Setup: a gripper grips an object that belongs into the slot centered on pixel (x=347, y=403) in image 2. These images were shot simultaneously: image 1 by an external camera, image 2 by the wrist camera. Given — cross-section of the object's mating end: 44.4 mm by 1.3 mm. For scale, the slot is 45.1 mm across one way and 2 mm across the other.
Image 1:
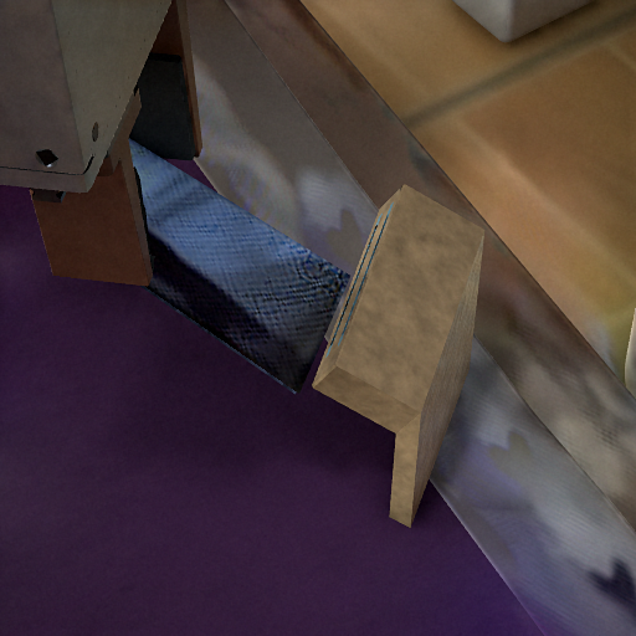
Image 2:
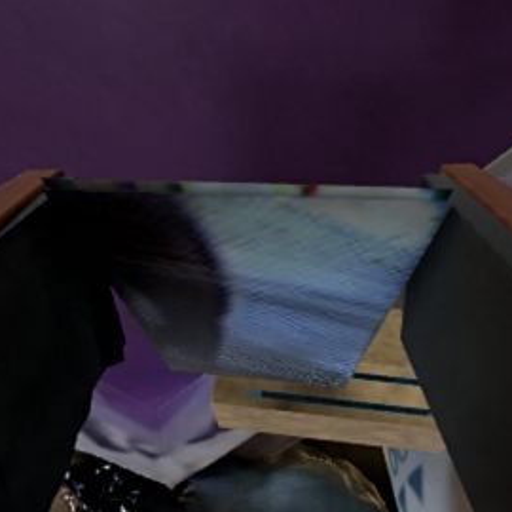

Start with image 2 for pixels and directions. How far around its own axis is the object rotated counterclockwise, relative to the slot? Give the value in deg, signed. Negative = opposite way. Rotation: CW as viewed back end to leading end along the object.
1.8
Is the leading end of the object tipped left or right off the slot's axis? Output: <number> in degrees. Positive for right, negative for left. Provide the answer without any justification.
-1.7
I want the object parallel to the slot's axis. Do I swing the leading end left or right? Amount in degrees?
right, 1.7°
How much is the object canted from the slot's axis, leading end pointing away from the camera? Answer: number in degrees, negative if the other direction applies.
5.3
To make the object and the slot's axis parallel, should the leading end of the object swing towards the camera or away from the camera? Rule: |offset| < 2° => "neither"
towards
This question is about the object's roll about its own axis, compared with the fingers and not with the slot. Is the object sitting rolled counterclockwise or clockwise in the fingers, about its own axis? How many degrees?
clockwise, 7.1°
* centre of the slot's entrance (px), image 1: [366, 272]
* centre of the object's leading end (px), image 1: [326, 335]
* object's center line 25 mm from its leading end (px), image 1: [253, 288]
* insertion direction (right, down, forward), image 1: [0.86, 0.48, 0.20]
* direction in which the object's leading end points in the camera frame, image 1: [0.81, 0.53, 0.27]
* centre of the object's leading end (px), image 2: [259, 377]
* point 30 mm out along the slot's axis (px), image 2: [367, 365]
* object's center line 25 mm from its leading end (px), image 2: [257, 352]
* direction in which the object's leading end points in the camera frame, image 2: [-0.05, 0.41, 0.91]
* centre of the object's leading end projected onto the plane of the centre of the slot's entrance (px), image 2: [259, 381]
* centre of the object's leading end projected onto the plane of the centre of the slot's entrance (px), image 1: [337, 341]
